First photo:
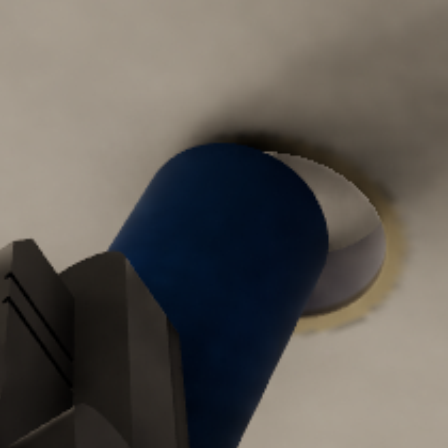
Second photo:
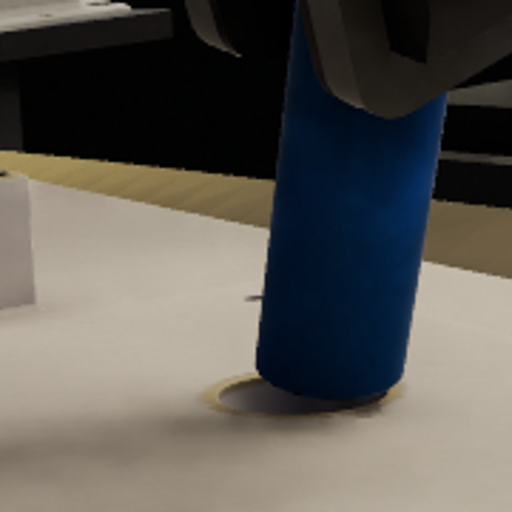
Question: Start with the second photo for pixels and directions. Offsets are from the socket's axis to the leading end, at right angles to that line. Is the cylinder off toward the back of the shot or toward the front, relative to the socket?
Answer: Toward the front
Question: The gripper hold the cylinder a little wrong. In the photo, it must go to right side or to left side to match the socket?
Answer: Left side
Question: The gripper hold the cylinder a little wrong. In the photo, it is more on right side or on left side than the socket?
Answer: Right side
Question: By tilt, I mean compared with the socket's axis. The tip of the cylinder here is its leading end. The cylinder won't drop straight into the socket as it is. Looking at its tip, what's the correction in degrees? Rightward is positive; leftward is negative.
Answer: +7°
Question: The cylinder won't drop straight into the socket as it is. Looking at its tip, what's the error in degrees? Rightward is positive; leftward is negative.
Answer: -7°
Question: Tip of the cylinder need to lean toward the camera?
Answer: Yes
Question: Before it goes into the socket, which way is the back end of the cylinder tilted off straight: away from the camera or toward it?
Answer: The back end is tilted 9° toward the camera.
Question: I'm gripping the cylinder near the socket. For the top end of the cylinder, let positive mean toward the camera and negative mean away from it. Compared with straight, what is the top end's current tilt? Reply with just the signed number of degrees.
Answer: 9
